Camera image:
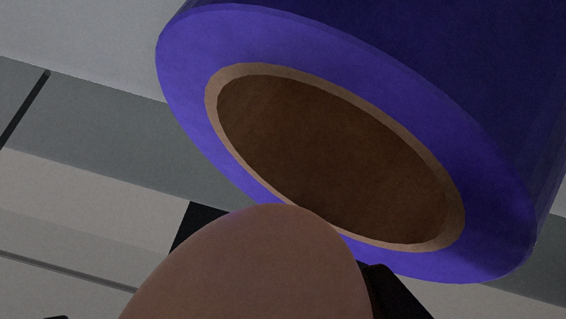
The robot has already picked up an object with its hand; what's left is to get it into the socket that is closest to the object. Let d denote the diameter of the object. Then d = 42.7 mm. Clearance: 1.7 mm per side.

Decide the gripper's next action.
Tilt the object's rear end 10 degrees to the left and 3 degrees nearer to the camera, pivoting on its leading end. Then push it straight in.
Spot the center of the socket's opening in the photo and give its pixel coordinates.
(326, 167)
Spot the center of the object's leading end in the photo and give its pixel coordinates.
(302, 211)
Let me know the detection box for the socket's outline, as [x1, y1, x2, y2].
[217, 74, 449, 243]
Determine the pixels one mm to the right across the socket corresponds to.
5.6
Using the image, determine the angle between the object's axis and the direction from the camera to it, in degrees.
72 degrees
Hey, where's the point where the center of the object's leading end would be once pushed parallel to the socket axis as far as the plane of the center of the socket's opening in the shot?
(328, 170)
